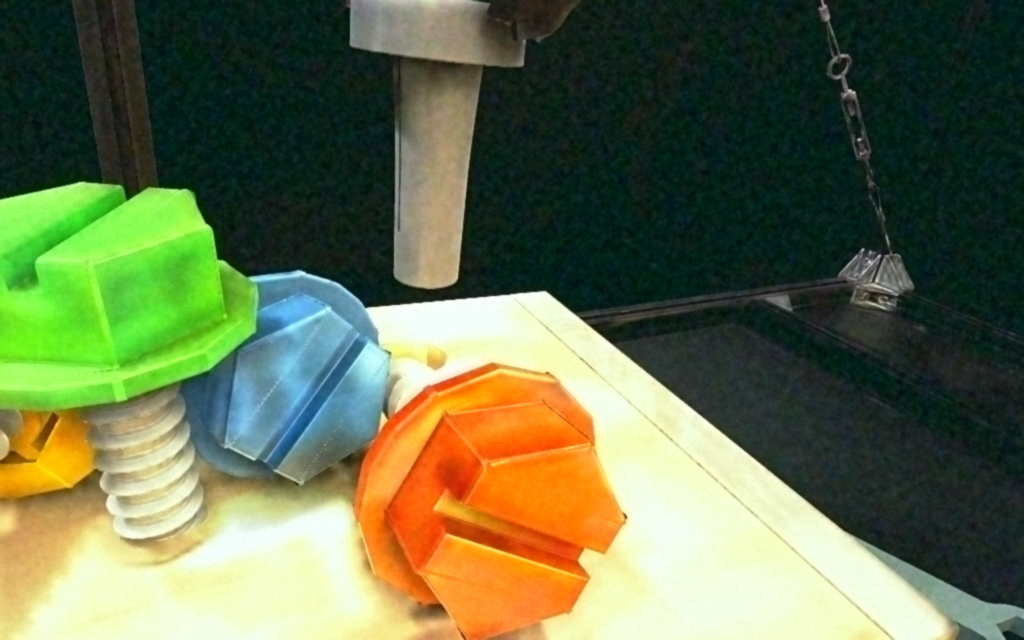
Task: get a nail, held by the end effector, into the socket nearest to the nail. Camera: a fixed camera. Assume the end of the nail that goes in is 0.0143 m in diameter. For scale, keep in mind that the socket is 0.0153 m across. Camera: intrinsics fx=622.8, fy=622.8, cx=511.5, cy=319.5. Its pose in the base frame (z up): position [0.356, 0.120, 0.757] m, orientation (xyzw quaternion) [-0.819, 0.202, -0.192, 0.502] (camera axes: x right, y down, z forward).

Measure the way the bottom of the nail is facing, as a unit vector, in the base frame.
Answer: [0.00, -0.01, -1.00]

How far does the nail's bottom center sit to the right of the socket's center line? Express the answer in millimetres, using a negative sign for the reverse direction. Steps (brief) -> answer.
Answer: Bottom at x=425, y=277, socket at x=413, y=356
Gap along the axis ≈ 19.4 mm
Pushed straight in, it lands at x=421, y=353
Its miss has a component of 7.7 px to the right
Scale that way ≈ 4.34 px/mm
Offset = 7.7 / 4.34 = 1.8 mm
Answer: 1.8

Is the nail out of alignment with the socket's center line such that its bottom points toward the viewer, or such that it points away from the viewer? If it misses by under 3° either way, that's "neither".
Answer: neither

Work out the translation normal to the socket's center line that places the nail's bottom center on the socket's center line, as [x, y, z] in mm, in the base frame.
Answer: [-2.3, -0.6, 0.0]

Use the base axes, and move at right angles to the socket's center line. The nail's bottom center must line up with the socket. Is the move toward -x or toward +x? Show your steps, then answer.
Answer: Move to the right ≈ -1.8 mm, along [0.90, -0.43, 0.00]
Move away from the viewer ≈ -1.5 mm, along [0.43, 0.90, 0.00]
x: -1.8 × 0.9 + -1.5 × 0.43 = -2.3 mm
Answer: -x
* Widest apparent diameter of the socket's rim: 66 px
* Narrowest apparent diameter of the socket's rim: 32 px
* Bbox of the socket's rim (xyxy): [380, 341, 446, 373]
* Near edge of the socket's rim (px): x=412, y=373
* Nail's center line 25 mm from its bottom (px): x=432, y=163
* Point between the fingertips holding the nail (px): x=443, y=34
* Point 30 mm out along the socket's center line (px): x=420, y=232
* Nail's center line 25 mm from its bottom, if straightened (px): x=432, y=163
